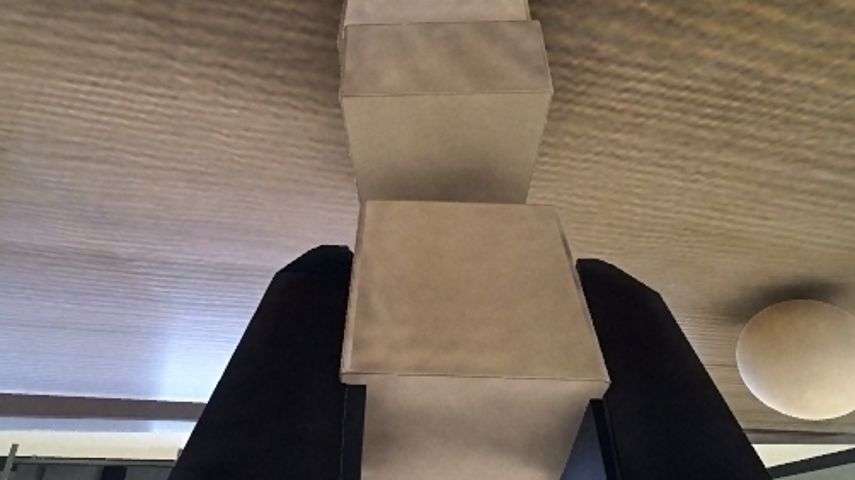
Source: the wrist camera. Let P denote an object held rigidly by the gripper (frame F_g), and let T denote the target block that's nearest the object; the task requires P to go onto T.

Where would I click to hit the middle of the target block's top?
(442,214)

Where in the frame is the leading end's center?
(453,267)

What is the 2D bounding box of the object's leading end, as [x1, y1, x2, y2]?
[359, 197, 561, 324]

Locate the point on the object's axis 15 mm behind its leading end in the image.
(457,342)

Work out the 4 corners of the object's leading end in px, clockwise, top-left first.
(359,197), (561,203), (529,324), (366,320)

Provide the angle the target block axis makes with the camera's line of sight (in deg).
57

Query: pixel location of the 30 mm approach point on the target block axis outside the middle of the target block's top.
(449,378)

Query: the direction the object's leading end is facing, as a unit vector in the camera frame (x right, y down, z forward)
[0.00, -0.69, 0.73]

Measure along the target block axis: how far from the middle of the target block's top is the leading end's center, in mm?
12 mm

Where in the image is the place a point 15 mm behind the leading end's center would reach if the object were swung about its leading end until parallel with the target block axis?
(458,355)

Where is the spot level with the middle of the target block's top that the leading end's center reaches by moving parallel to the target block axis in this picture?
(450,207)

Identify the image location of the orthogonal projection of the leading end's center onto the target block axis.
(445,274)

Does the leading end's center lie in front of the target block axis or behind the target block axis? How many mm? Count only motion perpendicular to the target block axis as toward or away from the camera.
2 mm in front

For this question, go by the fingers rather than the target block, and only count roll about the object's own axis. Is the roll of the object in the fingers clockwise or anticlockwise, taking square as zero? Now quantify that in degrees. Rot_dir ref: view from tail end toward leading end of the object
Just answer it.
1° anticlockwise

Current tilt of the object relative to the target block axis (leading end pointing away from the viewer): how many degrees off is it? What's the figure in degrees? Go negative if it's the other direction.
15

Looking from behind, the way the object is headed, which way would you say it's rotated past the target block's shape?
Clockwise.

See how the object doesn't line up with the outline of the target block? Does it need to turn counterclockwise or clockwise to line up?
counterclockwise

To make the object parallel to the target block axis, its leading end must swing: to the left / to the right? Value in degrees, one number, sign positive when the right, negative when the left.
0

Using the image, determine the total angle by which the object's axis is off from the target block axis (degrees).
15
